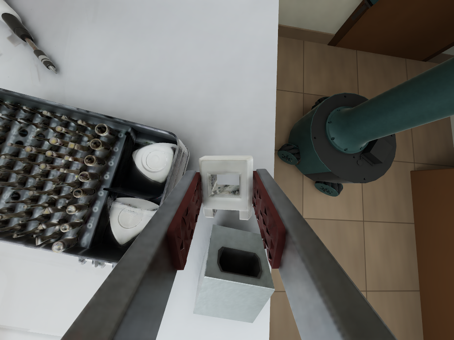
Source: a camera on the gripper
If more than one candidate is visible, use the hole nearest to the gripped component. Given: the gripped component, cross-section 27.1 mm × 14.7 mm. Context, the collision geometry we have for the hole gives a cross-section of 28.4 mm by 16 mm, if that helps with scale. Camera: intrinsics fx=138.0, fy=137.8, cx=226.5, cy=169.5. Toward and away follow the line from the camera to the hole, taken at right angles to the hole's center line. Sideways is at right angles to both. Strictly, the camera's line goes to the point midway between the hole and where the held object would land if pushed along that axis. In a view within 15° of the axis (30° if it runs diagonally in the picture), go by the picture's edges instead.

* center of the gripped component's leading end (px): (227,214)
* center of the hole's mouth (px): (239,261)
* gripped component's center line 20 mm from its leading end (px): (226,181)
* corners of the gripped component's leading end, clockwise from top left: (208,208), (250,210), (251,222), (202,219)
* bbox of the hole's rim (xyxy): [219, 248, 260, 276]
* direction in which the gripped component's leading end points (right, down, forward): [0.03, 0.97, 0.25]
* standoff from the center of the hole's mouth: 38 mm
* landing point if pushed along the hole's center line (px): (214,257)

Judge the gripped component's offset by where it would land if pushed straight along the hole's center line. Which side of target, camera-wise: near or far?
Near.

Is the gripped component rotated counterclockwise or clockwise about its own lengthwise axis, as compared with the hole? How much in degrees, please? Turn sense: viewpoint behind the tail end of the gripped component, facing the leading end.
8 deg clockwise

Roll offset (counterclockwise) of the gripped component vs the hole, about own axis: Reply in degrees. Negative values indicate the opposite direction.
-8

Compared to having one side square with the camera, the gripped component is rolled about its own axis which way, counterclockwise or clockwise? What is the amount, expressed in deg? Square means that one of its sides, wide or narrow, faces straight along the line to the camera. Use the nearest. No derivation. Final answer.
9 deg clockwise

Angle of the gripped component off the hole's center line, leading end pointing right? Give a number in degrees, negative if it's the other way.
+18

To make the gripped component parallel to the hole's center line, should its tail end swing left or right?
right

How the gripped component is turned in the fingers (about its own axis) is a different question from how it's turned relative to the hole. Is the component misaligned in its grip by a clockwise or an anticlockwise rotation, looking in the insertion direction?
Clockwise

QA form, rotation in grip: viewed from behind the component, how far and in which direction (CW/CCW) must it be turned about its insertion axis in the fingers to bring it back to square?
9° CCW

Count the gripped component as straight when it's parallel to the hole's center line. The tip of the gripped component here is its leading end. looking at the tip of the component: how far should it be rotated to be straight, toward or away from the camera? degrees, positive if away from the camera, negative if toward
+3°

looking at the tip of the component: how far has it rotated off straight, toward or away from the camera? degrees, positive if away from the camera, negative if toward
-3°
